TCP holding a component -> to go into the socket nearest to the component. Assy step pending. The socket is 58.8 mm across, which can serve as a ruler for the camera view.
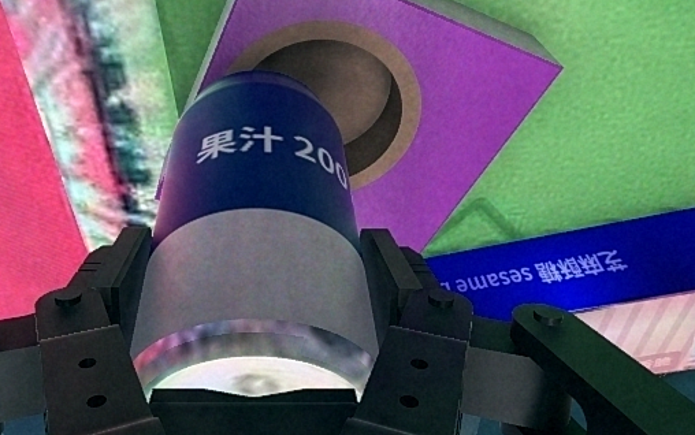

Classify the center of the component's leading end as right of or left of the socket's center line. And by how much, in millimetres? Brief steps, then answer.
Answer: Leading end at (257,131), socket at (317,117)
Gap along the axis ≈ 5.8 mm
Pushed straight in, it lands at (257,122)
Its miss has a component of 60.5 px left
Scale that way ≈ 2.85 px/mm
Offset = 60.5 / 2.85 = 21.2 mm
Answer: 21.2 mm left

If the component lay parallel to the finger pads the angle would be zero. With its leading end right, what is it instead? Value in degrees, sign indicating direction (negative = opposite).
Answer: 0

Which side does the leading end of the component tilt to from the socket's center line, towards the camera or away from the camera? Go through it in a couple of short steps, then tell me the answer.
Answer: Leading end at (257,131)
50 mm back along its center line: (256,240)
If it were straight, that would be at (256,230)
The difference has a component of 10.7 px away from the camera
At about 2.72 px/mm, that's 10.7 / 2.72 = 3.9 mm
Its rear end leans asin(3.9 / 50) = 4° that way, so its leading end points towards the camera
Answer: towards

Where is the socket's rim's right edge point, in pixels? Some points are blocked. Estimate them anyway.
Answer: (402,111)

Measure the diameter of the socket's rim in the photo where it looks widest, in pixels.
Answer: 169

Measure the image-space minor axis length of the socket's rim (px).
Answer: 143

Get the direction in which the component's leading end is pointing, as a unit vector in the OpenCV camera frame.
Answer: [-0.01, -0.61, 0.79]

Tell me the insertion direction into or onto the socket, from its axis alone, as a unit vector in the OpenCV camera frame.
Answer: [-0.01, -0.55, 0.83]

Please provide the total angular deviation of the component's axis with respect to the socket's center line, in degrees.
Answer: 5
